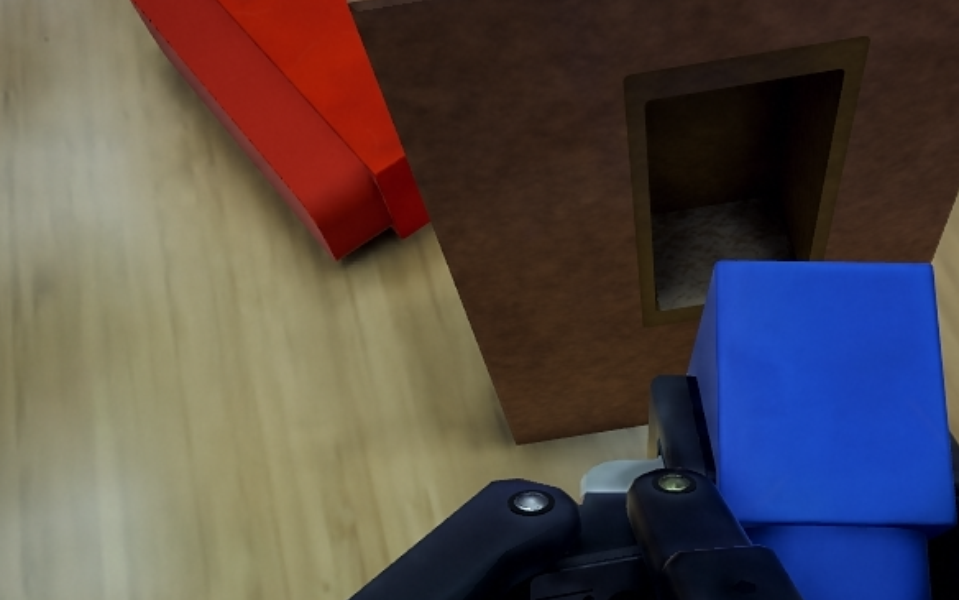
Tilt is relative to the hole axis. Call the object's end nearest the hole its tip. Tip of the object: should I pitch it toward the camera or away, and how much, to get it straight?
Away, 6.9°

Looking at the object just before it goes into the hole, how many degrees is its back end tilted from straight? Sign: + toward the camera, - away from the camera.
-6.9°

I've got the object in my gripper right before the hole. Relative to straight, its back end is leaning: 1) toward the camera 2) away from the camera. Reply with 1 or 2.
2

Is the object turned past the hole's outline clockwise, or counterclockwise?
clockwise

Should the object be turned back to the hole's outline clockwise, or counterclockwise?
counterclockwise

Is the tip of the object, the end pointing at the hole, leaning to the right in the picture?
Yes

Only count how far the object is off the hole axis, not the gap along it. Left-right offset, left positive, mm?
-3 mm

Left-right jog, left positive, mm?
3 mm
